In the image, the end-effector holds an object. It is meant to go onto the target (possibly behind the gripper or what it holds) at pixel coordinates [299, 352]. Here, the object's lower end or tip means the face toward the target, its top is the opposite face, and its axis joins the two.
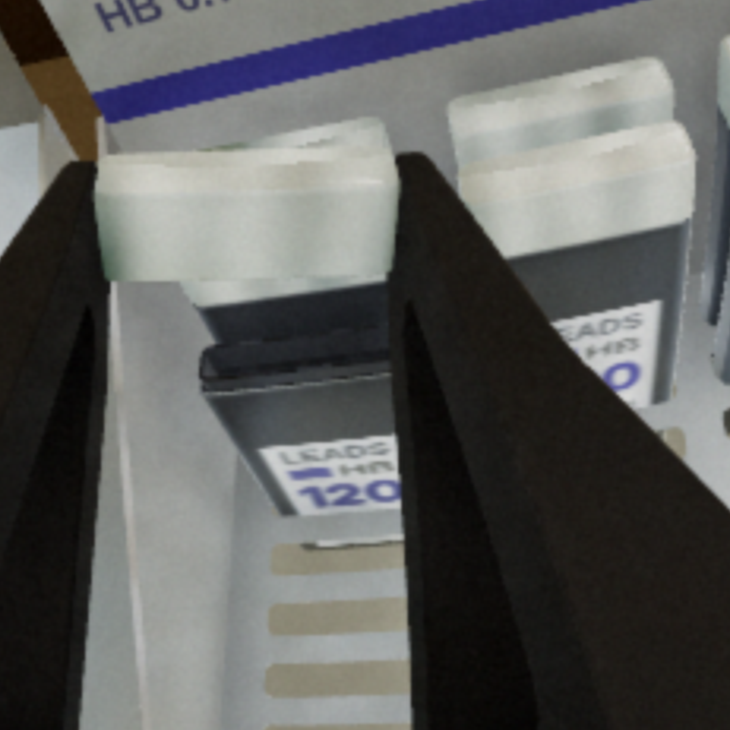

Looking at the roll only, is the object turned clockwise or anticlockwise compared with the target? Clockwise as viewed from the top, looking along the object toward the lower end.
anticlockwise

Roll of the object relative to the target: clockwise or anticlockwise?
anticlockwise

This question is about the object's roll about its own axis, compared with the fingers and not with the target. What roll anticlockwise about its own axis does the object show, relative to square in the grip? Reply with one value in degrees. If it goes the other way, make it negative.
0

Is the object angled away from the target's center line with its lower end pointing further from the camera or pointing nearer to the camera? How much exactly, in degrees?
nearer, 6°

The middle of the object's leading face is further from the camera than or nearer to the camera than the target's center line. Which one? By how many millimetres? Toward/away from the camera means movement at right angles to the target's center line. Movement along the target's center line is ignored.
nearer, 9.4 mm

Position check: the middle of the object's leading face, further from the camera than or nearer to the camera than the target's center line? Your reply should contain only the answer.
nearer
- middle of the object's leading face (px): [247, 258]
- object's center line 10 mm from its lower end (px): [245, 183]
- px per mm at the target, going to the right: 7.0
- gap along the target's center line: 32.6 mm
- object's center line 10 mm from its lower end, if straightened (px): [219, 197]
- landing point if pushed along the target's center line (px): [314, 405]
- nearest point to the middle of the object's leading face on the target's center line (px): [232, 201]
